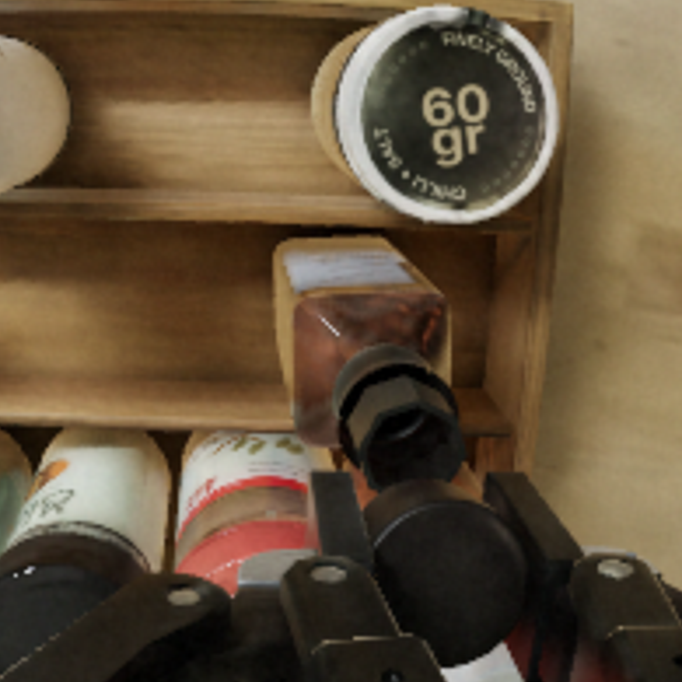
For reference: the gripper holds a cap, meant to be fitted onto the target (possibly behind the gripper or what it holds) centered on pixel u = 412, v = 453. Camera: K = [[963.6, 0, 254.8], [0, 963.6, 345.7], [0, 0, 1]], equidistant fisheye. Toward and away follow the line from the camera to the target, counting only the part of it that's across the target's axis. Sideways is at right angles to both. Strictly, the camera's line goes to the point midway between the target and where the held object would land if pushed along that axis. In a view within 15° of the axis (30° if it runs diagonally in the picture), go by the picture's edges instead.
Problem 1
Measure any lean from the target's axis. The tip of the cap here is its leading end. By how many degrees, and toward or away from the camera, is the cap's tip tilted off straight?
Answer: 11.6 degrees, away from the camera.
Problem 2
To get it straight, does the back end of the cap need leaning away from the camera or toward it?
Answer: Away from the camera
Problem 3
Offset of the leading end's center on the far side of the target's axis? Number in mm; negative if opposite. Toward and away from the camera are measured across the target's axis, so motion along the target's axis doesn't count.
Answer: 5.8
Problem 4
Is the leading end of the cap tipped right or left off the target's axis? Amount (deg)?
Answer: left, 5.2°
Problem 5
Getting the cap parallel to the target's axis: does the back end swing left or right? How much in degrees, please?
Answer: left, 5.2°
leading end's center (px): [421, 553]
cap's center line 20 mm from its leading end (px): [447, 587]
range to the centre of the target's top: 18.5 cm
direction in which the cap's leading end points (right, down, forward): [-0.03, -0.04, 1.00]
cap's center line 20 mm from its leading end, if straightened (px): [445, 614]
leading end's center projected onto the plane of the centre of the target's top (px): [395, 491]
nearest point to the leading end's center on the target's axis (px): [441, 511]
